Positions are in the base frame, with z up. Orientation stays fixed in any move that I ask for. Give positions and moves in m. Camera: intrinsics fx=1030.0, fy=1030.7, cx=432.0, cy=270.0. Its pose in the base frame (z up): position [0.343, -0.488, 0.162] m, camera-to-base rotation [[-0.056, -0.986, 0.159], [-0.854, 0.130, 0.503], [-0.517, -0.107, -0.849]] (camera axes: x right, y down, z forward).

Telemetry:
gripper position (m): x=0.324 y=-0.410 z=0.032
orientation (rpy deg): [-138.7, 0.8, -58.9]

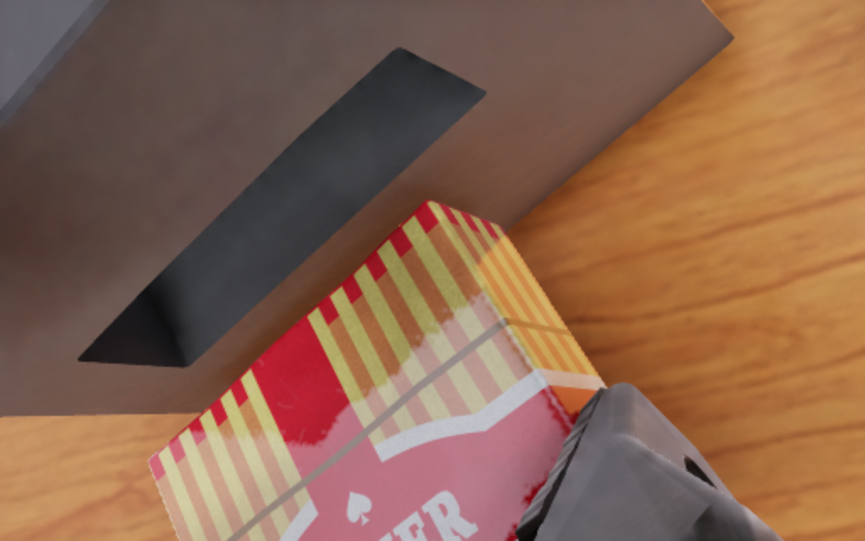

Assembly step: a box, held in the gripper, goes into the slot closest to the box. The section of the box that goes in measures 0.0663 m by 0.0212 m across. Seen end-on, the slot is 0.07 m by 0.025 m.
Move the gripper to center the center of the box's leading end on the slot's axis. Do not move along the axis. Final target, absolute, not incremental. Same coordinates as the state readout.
x=0.330 y=-0.420 z=0.046

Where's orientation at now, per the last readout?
[-138.7, 0.8, -58.9]
